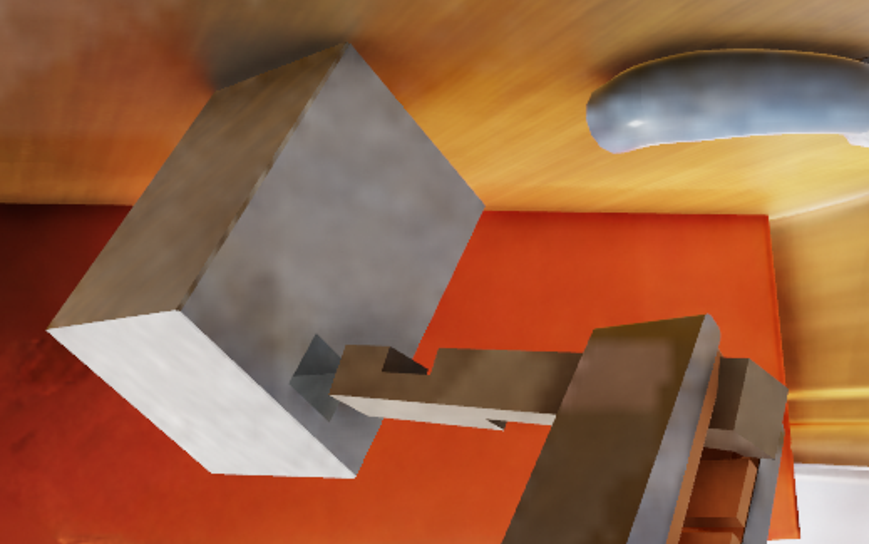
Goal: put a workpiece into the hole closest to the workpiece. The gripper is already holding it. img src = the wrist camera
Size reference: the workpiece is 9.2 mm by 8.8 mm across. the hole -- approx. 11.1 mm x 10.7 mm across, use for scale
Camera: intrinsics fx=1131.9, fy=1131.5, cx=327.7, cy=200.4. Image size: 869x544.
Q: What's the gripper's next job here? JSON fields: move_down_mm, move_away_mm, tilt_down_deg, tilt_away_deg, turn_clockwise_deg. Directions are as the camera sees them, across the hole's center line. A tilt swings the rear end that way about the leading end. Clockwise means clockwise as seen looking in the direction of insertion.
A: {"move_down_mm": -0.8, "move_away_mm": 0.2, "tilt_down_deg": -5, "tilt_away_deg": 3, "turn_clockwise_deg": 14}
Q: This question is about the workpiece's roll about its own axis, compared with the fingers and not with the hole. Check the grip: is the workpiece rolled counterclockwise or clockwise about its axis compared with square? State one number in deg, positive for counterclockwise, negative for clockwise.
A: 17
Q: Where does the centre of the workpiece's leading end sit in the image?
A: (356, 380)
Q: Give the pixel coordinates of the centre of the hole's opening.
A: (322, 377)
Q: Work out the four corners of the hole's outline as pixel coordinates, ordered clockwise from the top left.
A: (316, 332), (355, 372), (329, 422), (288, 383)
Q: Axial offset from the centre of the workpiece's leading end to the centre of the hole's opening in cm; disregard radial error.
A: 0.9 cm
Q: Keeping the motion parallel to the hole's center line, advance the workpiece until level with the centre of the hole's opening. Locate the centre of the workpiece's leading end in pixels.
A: (322, 382)
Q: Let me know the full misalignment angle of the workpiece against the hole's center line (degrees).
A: 6
